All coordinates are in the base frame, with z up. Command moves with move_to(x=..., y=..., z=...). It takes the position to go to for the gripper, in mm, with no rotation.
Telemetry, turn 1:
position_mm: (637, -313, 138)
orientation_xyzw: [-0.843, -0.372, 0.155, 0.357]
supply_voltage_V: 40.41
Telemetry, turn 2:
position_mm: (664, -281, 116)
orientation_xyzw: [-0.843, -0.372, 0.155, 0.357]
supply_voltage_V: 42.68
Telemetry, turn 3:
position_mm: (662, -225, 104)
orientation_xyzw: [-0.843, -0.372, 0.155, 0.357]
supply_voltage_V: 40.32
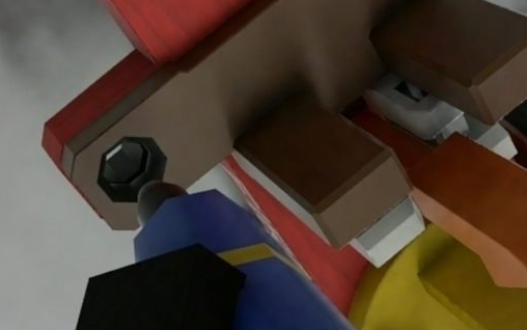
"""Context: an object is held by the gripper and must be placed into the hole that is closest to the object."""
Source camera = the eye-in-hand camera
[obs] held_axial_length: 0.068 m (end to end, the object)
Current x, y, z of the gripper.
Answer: (662, -225, 104)
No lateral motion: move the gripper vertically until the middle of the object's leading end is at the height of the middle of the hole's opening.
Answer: move_to(x=662, y=-225, z=80)
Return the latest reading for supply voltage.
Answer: 40.32 V
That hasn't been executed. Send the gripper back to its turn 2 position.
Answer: move_to(x=664, y=-281, z=116)
